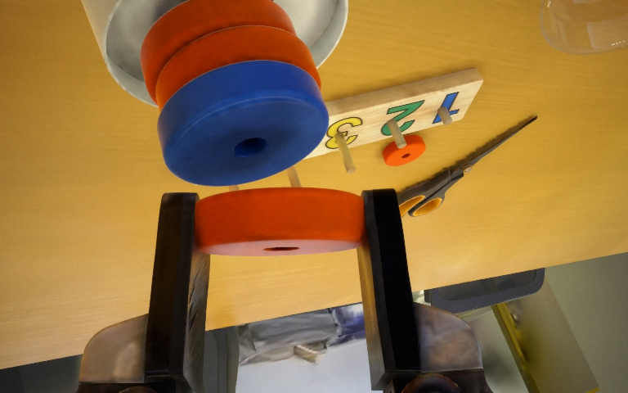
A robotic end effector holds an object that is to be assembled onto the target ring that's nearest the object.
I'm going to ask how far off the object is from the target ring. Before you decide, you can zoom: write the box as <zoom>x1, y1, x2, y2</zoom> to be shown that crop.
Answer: <zoom>70, 10, 380, 320</zoom>
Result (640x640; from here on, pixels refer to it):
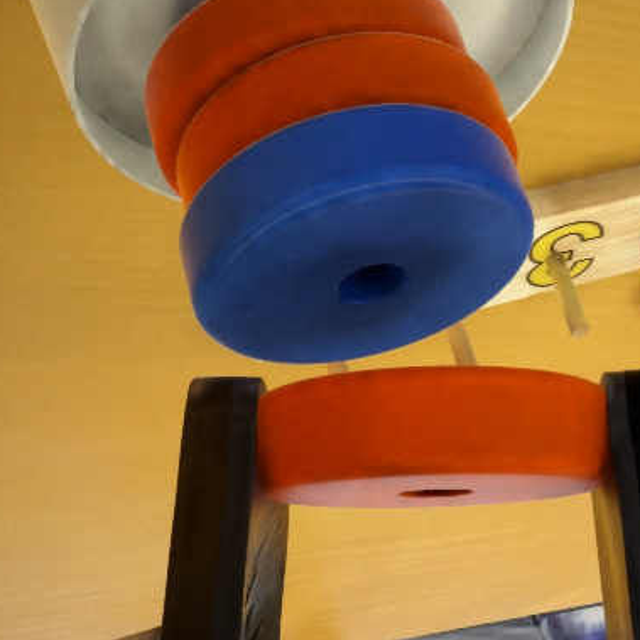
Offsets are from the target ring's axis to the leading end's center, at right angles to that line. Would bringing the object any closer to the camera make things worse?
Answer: No
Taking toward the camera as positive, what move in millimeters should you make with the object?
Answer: 1.9 mm
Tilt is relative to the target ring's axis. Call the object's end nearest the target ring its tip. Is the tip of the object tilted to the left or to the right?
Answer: The tip is tilted to the right.
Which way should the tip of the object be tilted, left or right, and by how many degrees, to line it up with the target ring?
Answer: Left, 16 degrees
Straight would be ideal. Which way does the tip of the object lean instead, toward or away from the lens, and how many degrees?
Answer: Toward the lens, 12°
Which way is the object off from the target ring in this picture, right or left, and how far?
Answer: Right, 2.3 mm
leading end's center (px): (432, 398)
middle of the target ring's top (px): (373, 285)
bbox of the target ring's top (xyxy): [201, 181, 536, 369]
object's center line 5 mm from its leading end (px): (434, 446)
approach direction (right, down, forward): [-0.31, -0.88, 0.37]
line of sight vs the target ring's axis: 62 degrees
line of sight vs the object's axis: 80 degrees
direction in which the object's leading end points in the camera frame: [-0.04, -0.98, 0.18]
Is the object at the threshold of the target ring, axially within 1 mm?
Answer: no
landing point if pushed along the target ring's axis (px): (396, 286)
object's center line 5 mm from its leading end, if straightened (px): (446, 441)
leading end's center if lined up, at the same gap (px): (409, 398)
